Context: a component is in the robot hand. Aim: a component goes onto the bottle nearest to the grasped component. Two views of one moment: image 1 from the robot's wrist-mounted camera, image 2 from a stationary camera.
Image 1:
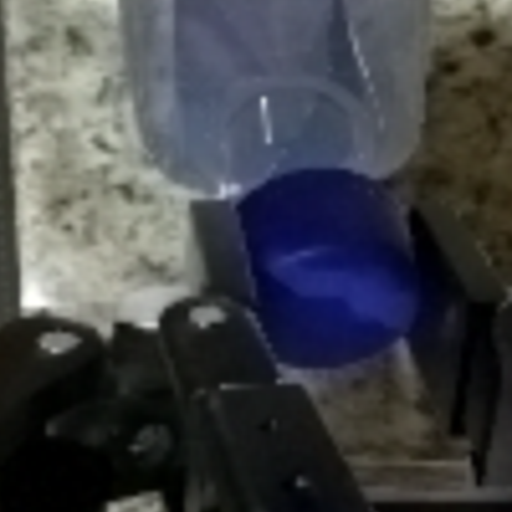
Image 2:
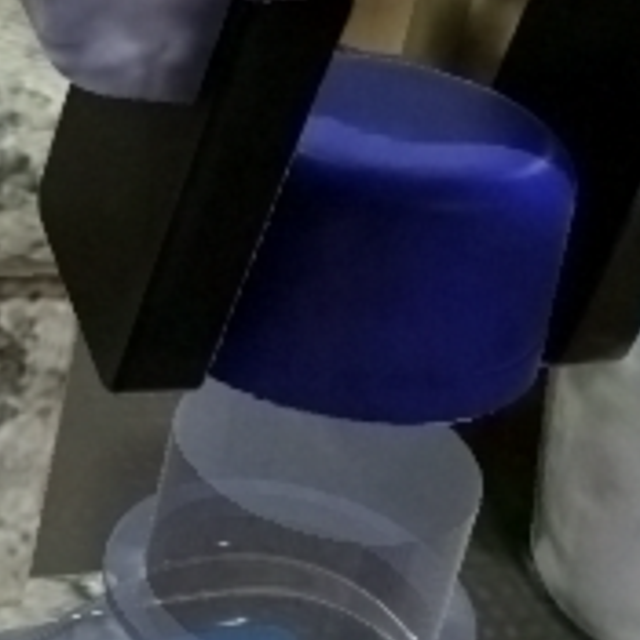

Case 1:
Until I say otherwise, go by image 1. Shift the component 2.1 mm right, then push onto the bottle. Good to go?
No. That move goes the wrong way. Tilt the component's rear end 3.9° toward the camera, pivoting on its leading end. Shift the component 2.1 mm left. Then guide it straight on.
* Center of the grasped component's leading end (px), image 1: (313, 237)
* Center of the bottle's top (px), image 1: (296, 196)
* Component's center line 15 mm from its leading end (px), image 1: (324, 301)
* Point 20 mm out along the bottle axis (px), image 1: (305, 270)
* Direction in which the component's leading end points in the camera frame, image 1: [-0.04, -0.69, 0.72]
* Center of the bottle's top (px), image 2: (330, 449)
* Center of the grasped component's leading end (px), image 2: (343, 329)
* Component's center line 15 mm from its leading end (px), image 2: (377, 153)
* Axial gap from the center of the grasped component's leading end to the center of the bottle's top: 11.8 mm
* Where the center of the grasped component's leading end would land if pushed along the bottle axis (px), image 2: (309, 453)
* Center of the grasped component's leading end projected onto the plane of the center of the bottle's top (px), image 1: (307, 194)
